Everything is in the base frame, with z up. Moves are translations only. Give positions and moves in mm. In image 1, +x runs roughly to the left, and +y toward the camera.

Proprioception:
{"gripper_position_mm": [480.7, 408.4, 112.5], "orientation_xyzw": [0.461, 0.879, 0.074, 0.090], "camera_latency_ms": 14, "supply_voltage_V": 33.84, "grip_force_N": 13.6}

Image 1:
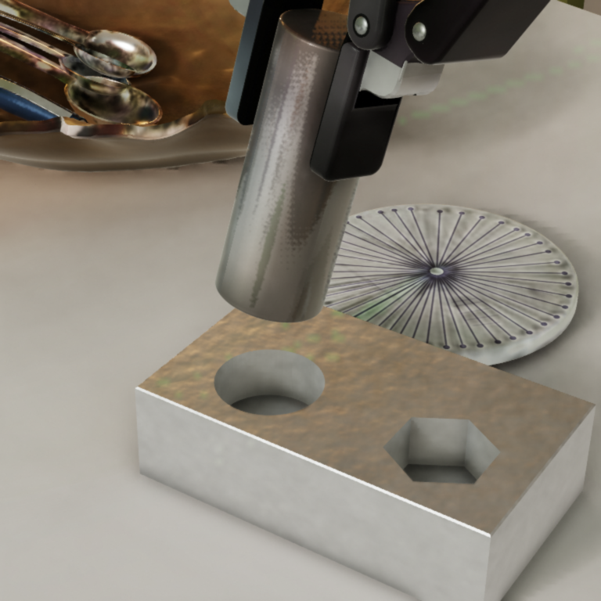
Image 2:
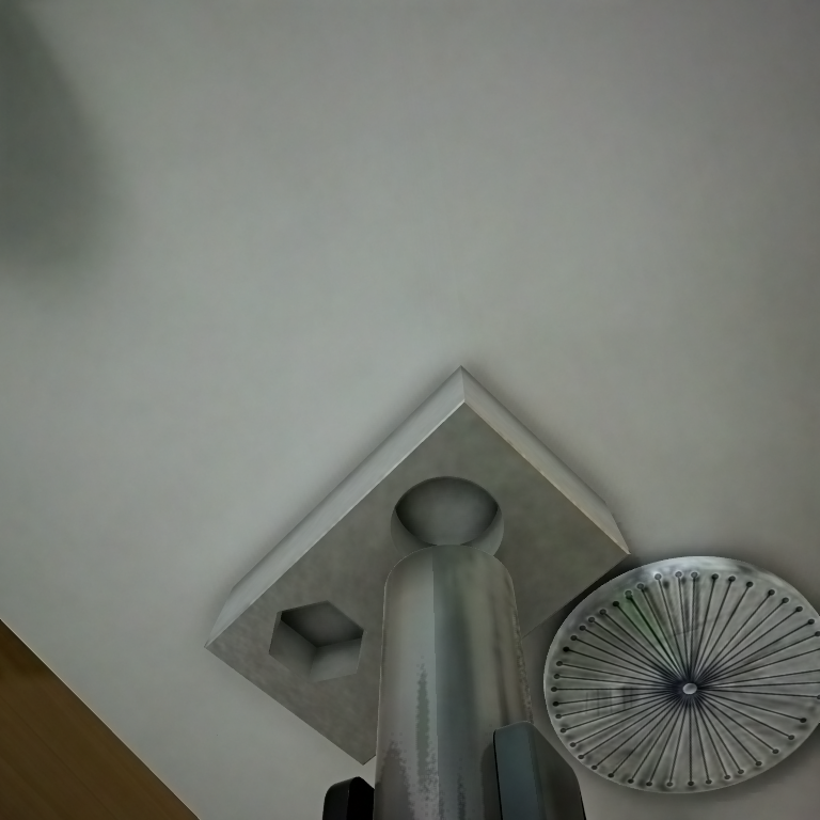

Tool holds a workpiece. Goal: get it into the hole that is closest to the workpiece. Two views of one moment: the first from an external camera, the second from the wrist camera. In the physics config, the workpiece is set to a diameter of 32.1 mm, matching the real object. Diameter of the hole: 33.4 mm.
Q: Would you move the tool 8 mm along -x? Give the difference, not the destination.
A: [-8.0, 0.0, 0.0]
